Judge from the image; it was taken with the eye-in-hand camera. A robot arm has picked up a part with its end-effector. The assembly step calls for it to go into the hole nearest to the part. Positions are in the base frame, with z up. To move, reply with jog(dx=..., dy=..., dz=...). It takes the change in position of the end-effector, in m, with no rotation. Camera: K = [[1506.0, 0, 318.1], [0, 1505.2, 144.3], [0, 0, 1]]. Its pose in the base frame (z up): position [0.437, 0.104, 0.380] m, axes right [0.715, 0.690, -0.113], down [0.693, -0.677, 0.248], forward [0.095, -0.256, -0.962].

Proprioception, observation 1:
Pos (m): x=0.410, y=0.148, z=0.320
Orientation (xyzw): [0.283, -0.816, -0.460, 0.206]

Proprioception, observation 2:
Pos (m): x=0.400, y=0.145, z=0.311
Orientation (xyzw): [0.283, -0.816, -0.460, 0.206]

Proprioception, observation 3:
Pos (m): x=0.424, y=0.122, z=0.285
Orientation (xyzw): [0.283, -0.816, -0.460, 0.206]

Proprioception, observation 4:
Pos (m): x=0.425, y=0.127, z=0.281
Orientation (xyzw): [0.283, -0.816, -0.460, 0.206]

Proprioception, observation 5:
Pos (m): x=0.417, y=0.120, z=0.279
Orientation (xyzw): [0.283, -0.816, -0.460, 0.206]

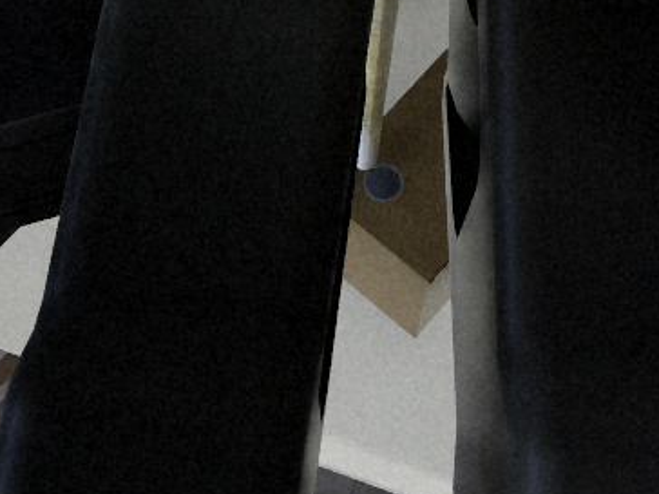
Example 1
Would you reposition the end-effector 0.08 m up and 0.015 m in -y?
jog(dx=0.000, dy=-0.015, dz=0.080)
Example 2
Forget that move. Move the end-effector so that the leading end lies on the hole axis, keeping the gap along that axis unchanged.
jog(dx=0.005, dy=0.000, dz=0.002)
